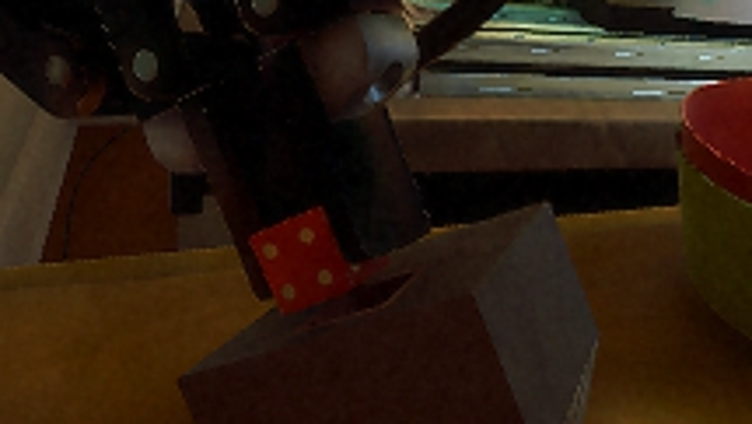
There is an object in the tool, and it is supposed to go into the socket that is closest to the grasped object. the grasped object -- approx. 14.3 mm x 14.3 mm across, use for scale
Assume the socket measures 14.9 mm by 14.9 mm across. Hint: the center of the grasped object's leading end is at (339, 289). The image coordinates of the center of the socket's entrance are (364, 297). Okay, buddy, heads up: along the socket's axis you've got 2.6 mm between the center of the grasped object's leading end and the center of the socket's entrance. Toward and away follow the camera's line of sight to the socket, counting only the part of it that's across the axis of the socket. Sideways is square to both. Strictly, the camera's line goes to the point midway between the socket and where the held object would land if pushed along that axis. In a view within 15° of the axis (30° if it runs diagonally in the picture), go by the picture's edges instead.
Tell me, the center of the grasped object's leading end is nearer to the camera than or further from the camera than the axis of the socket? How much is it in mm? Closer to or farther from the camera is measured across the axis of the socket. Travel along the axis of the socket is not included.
Can't tell exactly from this view: probably between 3.0 mm nearer and 9.0 mm further. A closer look or another angle would help.
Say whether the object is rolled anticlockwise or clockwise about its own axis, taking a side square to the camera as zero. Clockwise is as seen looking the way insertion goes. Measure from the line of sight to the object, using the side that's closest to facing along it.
Clockwise
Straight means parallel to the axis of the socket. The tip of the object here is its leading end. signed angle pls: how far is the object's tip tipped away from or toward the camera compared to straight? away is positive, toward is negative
-6°
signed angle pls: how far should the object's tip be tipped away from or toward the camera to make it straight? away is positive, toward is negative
+6°
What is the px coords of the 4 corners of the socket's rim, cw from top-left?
(304, 327), (348, 291), (419, 269), (382, 304)
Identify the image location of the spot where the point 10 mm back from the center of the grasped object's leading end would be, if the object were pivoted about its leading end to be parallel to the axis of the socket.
(316, 236)
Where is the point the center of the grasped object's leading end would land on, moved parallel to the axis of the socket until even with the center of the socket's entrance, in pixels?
(345, 303)
